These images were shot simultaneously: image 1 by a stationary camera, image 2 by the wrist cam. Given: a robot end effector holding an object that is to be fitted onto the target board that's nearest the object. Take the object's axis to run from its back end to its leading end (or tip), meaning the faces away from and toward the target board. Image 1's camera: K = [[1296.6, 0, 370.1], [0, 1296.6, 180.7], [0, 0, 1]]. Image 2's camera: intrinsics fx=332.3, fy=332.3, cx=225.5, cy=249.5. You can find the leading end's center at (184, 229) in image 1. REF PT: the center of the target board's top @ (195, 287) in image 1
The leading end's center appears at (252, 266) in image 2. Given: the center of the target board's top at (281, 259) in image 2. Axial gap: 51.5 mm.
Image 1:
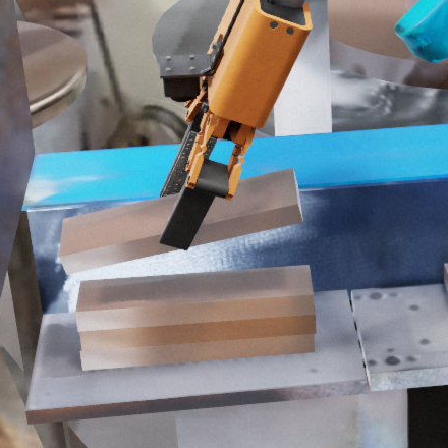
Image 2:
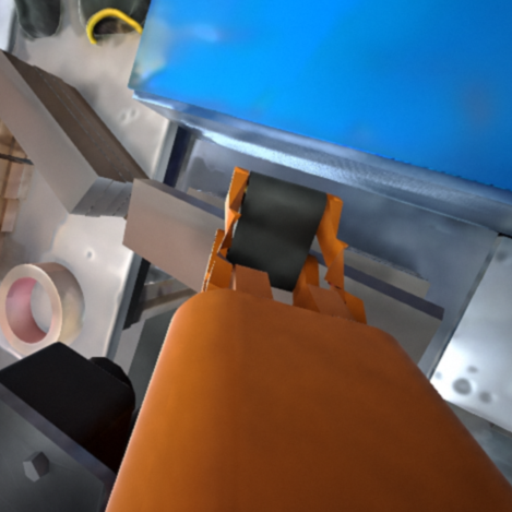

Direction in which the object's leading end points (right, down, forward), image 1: [0.17, 0.79, 0.59]
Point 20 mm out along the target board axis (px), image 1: (193, 264)
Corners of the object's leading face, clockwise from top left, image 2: (155, 179), (444, 308), (396, 394), (142, 241)
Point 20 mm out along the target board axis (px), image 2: (274, 261)
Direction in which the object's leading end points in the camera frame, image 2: [0.58, -0.12, 0.81]

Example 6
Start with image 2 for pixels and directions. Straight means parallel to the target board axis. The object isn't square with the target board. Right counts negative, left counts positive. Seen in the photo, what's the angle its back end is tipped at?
13.1°

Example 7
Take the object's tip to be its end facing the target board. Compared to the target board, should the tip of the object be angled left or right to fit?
Left.
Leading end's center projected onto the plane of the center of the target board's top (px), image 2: (274, 260)

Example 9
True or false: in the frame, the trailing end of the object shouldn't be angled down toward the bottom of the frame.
True
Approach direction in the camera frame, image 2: [0.38, -0.04, 0.92]

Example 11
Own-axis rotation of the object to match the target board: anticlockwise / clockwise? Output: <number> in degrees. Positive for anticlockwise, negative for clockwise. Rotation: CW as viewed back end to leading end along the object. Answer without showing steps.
-0.2
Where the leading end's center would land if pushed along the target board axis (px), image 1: (190, 289)

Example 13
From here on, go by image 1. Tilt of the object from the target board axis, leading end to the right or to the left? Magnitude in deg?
Right, 10.7°
